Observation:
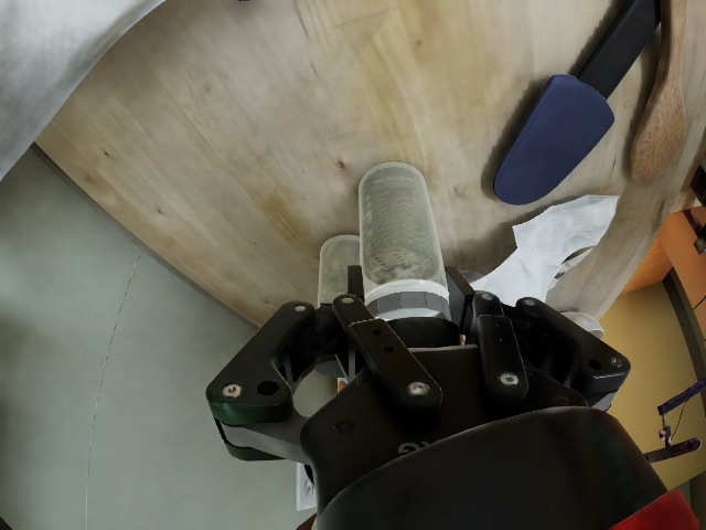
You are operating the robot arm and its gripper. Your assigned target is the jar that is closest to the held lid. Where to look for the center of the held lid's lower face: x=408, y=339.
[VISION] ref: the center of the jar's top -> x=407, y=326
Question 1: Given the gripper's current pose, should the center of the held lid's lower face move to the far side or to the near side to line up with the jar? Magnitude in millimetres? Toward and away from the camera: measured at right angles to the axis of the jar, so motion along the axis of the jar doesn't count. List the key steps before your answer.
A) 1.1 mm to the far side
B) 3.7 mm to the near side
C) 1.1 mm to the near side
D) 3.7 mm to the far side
Leading end at x=408, y=339, jar at x=407, y=326
Gap along the axis ≈ 8.2 mm
Pushed straight on, it lands at x=406, y=324
Its miss has a component of 2.9 px to the near side
Scale that way ≈ 0.78 px/mm
Offset = 2.9 / 0.78 = 3.7 mm
Final answer: D
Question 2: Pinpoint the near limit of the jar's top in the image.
x=405, y=307
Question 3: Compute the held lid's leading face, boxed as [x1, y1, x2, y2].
[356, 316, 459, 356]
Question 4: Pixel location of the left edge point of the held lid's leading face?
x=356, y=344
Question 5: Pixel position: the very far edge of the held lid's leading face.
x=409, y=355
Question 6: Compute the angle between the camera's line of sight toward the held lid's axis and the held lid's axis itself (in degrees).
68 deg
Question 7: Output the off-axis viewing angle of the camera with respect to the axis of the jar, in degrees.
67 deg
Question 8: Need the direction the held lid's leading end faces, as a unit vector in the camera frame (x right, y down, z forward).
[-0.01, -0.81, 0.58]
